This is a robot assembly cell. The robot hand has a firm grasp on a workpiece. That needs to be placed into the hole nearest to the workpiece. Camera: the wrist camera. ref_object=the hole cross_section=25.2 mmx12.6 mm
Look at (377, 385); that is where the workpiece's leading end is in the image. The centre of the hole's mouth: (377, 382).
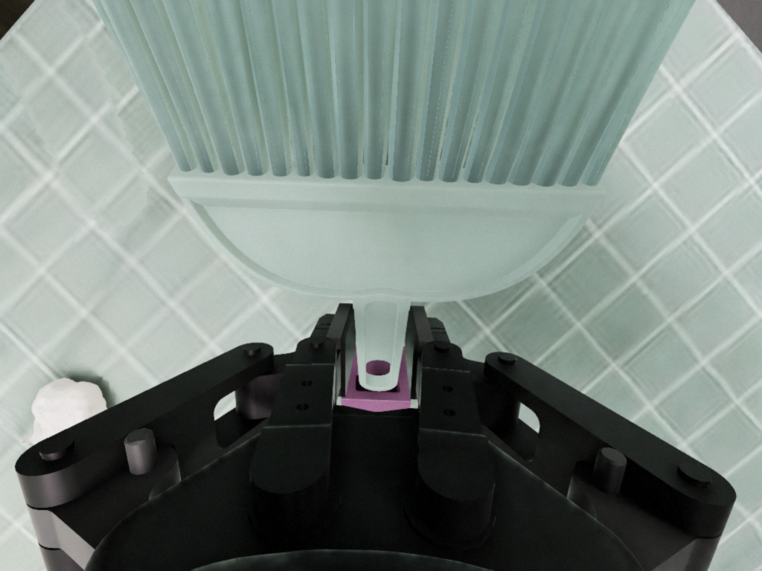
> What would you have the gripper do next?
Swing the workpiece's rear end 12.1 degrees away from the viewer, pivoting on its leading end. Move the workpiece 3.8 mm away from the viewer. Then push it straight in.
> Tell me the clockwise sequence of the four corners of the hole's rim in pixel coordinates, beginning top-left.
(356, 372), (399, 374), (400, 392), (354, 390)
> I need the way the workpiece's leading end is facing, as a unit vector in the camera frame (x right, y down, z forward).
[-0.03, 0.65, 0.76]
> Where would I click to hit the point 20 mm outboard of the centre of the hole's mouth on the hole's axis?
(379, 358)
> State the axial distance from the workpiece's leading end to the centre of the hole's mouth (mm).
2.4
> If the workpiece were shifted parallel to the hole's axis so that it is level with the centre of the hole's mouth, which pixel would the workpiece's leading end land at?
(376, 387)
